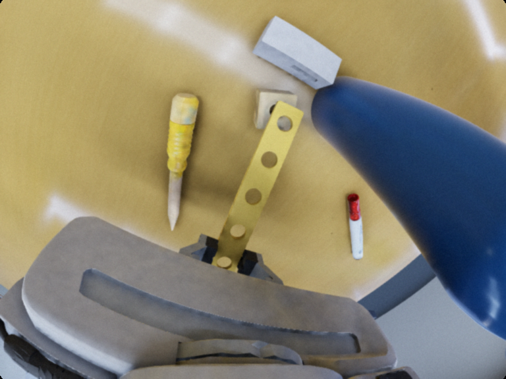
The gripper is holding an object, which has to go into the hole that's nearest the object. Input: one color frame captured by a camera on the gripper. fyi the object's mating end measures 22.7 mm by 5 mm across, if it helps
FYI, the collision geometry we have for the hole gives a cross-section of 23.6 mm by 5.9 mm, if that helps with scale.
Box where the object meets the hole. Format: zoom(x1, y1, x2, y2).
zoom(180, 20, 360, 200)
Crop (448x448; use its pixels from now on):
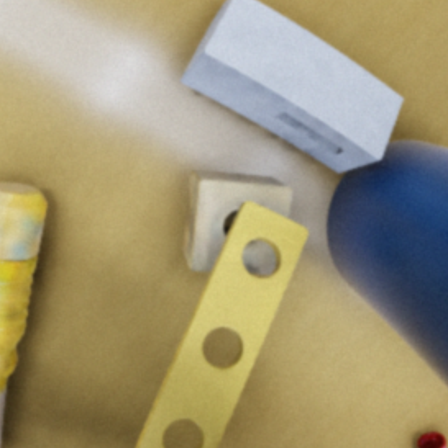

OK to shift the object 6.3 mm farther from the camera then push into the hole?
Not yet. That move goes the wrong way. Roll the object 7° clockwise, as seen from its tail end. Shift the object 6.3 mm closer to the camera. Then push it straight in.
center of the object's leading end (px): [277, 214]
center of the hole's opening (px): [310, 133]
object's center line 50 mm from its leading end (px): [213, 359]
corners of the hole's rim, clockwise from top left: [274, 116], [283, 111], [345, 151], [335, 154]
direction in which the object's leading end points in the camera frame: [0.40, -0.91, -0.09]
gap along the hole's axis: 28.1 mm
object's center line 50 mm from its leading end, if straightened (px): [215, 360]
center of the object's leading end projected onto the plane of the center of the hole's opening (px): [308, 142]
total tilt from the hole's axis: 1°
